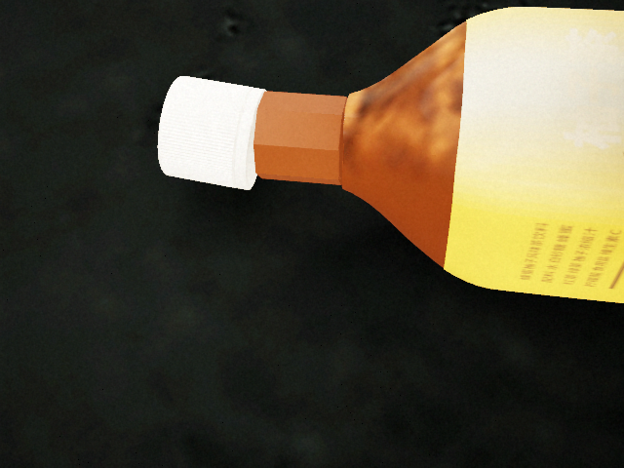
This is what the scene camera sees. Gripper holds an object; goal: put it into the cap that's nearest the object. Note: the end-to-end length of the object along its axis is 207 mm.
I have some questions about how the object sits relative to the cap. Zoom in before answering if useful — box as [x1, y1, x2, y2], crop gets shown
[220, 0, 580, 360]
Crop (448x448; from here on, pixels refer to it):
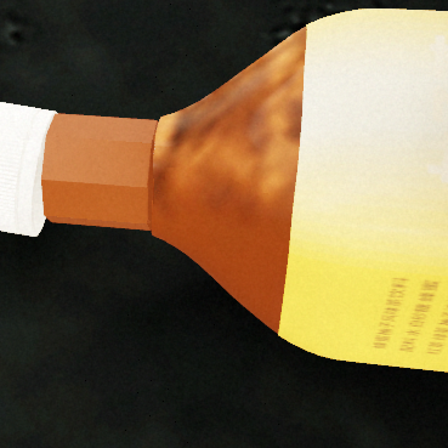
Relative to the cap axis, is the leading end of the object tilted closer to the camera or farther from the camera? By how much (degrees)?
Farther, 3°
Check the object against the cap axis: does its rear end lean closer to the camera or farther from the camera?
Closer
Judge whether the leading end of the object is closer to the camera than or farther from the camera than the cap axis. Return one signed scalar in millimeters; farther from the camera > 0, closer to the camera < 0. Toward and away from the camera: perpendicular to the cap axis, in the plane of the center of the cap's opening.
-18.0
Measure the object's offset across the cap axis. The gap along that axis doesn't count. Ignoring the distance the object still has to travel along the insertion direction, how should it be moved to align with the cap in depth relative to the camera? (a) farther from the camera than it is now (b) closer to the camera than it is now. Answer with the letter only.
a
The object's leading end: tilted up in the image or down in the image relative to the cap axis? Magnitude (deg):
Down, 5°
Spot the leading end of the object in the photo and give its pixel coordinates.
(53, 168)
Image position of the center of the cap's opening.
(46, 174)
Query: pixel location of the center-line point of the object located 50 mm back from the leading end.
(290, 186)
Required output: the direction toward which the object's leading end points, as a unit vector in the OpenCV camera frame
[-0.99, -0.09, 0.14]
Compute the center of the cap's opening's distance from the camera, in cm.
24.6 cm
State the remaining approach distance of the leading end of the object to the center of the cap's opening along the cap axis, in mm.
4.2 mm
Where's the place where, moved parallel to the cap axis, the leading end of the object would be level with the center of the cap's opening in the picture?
(33, 165)
